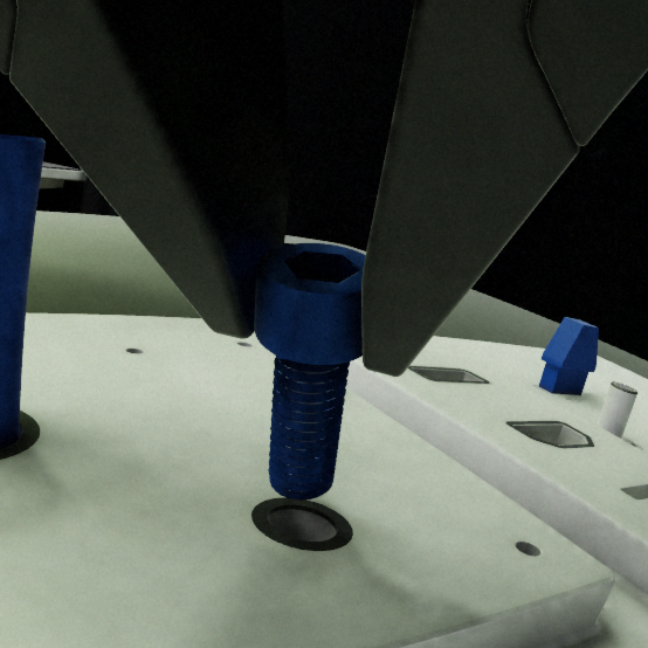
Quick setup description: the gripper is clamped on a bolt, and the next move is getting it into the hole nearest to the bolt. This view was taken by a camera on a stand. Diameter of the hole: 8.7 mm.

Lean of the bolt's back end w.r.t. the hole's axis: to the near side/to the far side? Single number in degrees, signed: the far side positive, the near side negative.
-18

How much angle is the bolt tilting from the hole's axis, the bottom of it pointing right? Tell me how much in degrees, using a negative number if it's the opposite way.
+5

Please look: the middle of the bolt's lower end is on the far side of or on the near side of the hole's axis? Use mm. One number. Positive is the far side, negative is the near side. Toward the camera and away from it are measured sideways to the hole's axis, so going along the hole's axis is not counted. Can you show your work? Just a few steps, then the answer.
Bottom at (301, 477), hole at (302, 522)
Gap along the axis ≈ 4.8 mm
Pushed straight in, it lands at (293, 511)
Its miss has a component of 9.0 px to the far side
Scale that way ≈ 3.75 px/mm
Offset = 9.0 / 3.75 = 2.4 mm
Answer: +2.4

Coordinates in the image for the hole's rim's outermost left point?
(267, 514)

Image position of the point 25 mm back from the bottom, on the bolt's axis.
(318, 295)

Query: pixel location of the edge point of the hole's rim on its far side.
(305, 506)

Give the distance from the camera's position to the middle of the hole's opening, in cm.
8.3 cm

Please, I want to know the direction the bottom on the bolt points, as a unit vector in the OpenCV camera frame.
[-0.08, 0.75, 0.66]

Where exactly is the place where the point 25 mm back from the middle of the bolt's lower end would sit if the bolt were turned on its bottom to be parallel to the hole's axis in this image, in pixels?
(345, 278)
